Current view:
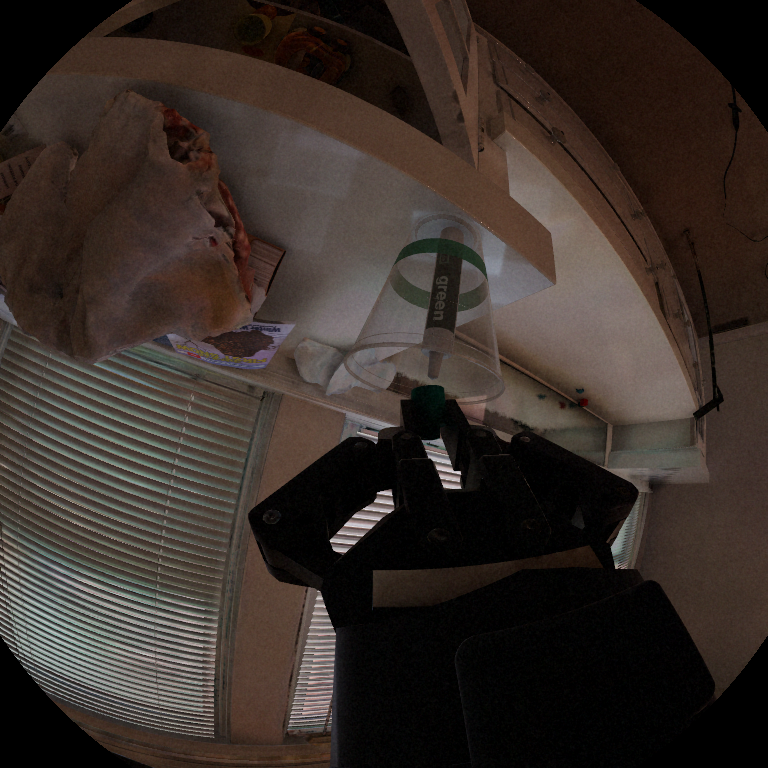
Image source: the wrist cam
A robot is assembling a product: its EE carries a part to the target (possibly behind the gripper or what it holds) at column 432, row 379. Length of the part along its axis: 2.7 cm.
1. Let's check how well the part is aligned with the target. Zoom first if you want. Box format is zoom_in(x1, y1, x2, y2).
zoom_in(390, 350, 490, 450)
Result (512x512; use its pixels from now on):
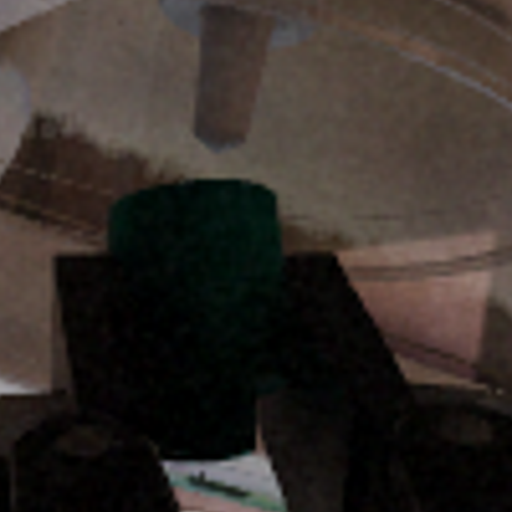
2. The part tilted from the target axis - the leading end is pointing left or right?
left
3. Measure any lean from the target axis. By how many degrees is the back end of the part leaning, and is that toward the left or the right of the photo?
12.6°, toward the right.
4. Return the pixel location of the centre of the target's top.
[217, 149]
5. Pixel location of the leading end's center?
[190, 201]
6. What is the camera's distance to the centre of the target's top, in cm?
17.4 cm
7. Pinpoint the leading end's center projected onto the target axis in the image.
[207, 204]
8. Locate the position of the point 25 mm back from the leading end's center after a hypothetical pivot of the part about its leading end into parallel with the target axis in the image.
[149, 432]
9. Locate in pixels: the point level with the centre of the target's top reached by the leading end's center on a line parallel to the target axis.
[200, 145]
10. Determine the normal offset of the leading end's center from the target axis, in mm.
2 mm
